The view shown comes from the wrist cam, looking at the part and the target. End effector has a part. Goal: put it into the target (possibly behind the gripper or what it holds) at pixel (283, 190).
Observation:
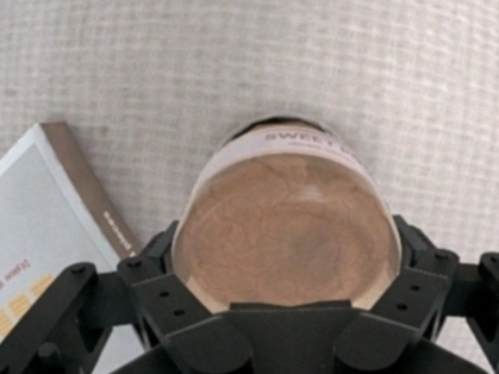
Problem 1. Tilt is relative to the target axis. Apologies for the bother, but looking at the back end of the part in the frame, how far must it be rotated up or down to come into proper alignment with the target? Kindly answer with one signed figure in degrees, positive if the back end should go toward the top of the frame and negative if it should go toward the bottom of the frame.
+16.4°
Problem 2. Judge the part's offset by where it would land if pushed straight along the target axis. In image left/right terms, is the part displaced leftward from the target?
No
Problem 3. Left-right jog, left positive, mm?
1.1 mm
